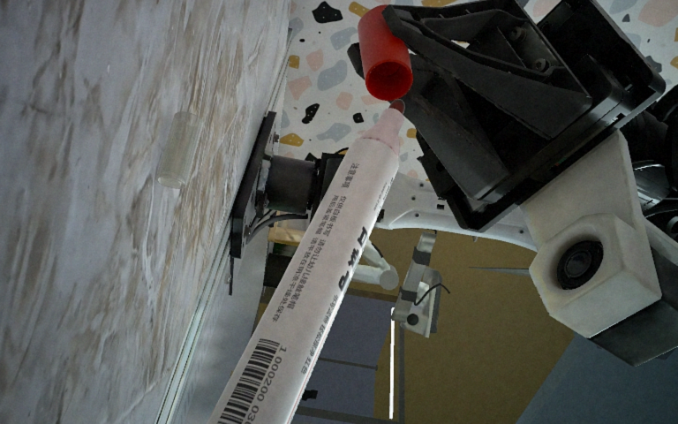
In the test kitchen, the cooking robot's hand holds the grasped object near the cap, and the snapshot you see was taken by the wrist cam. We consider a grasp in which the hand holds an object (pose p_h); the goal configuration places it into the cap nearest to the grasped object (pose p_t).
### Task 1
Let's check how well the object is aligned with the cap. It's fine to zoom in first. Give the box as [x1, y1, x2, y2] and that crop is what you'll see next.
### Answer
[330, 20, 460, 150]
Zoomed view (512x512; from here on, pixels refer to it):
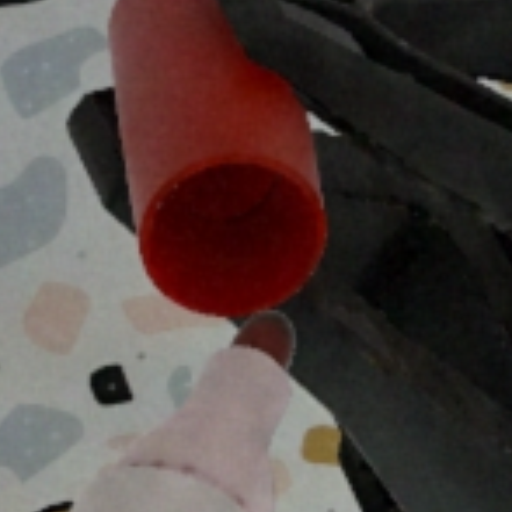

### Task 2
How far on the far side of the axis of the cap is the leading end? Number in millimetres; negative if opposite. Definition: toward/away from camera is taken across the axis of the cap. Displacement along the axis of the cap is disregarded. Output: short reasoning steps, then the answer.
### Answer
Leading end at [277, 318], cap at [232, 238]
Gap along the axis ≈ 9.5 mm
Pushed straight in, it lands at [266, 254]
Its miss has a component of 21.7 px away from the camera
Scale that way ≈ 10.44 px/mm
Offset = 21.7 / 10.44 = 2.1 mm
So: 2.1

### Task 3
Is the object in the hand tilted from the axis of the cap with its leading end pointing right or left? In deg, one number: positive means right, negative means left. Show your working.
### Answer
Leading end at [277, 318]
20 mm back along its center line: [198, 485]
If it were straight, that would be at [302, 469]
The difference has a component of 105.1 px left
At about 13.52 px/mm, that's 105.1 / 13.52 = 7.8 mm
Its rear end leans asin(7.8 / 20) = 23° that way, so its leading end points right
So: 23

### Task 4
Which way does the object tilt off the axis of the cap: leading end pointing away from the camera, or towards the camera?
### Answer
Towards
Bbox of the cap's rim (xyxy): [151, 165, 313, 307]
